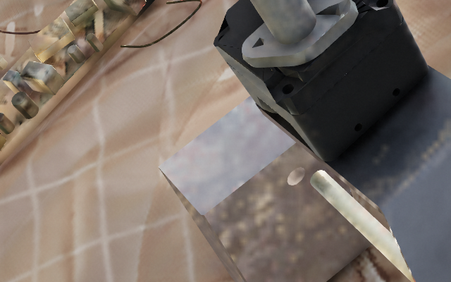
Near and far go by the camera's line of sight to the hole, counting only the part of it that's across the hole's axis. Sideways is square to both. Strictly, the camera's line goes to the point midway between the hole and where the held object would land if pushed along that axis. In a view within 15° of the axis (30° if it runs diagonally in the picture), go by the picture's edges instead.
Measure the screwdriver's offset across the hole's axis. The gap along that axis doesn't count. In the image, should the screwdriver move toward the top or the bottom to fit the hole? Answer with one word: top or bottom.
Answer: bottom
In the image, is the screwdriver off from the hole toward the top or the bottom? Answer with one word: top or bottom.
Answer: top
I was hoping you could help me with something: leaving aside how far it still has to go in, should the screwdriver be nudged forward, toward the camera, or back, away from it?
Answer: back
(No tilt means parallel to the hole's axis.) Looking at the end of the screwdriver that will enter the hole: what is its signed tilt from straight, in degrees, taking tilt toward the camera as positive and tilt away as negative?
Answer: -2°
